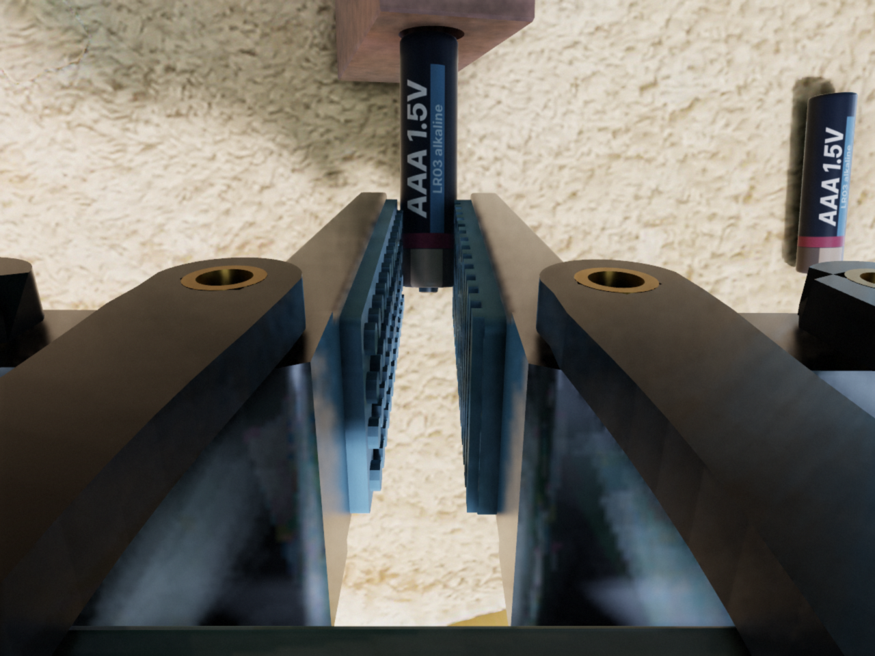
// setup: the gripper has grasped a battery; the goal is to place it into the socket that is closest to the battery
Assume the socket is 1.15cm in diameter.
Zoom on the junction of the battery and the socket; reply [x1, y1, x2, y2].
[280, 0, 610, 330]
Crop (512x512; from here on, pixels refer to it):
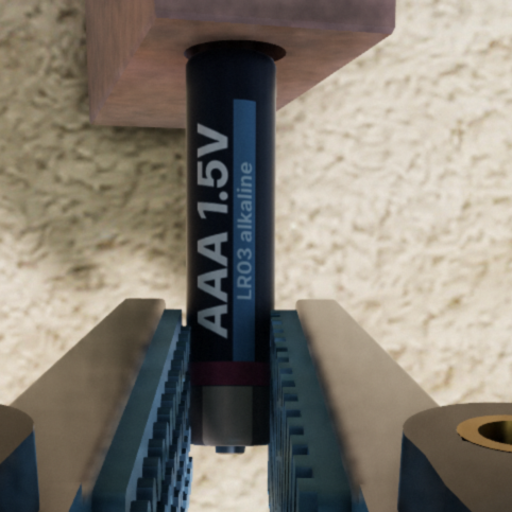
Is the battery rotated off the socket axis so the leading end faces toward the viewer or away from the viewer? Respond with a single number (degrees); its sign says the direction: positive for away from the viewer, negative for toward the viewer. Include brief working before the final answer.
If it were straight, the battery would be seen about 77° from end-on
It's seen about 71° from end-on
Its back end leans 77 - 71 = 6° toward the viewer, so its leading end points away from the viewer
Answer: 6
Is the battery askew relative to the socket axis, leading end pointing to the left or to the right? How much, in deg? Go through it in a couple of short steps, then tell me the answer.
Leading end at (230, 60)
30 mm back along its center line: (230, 329)
If it were straight, that would be at (234, 330)
The difference has a component of 3.5 px to the left
At about 8.5 px/mm, that's 3.5 / 8.5 = 0.4 mm
Its back end leans asin(0.4 / 30) = 1° that way, so its leading end points to the right
Answer: 1 degree right
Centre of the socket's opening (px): (235, 54)
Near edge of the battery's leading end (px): (230, 43)
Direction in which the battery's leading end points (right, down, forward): [0.00, -1.00, -0.10]
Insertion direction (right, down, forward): [-0.01, -0.98, -0.20]
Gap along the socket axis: 0.8 mm
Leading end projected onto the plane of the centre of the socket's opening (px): (230, 53)
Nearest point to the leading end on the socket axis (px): (235, 61)
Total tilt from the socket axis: 6 degrees
